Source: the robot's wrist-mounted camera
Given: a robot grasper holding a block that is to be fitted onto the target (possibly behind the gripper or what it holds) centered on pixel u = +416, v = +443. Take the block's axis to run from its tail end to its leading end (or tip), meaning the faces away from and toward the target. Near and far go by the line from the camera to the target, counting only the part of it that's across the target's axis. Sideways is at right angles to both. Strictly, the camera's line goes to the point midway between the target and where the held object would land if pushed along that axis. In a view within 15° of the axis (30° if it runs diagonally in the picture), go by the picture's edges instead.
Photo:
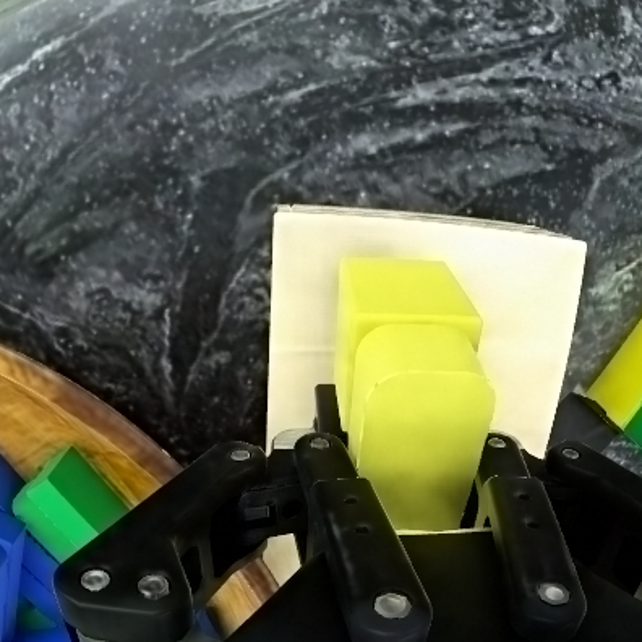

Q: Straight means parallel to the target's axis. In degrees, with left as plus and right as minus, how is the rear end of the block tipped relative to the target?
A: +5.2°

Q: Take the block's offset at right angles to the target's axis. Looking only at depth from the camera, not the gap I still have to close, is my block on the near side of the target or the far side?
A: It's on the near side.

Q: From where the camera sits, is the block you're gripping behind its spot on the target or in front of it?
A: In front

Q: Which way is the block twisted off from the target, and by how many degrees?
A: Counterclockwise, 1.7°

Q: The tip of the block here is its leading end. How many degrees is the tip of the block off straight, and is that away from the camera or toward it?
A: 9.7°, toward the camera

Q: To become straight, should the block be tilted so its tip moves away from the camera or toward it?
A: It should be tilted so its tip moves away from the camera.

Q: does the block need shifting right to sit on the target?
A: yes
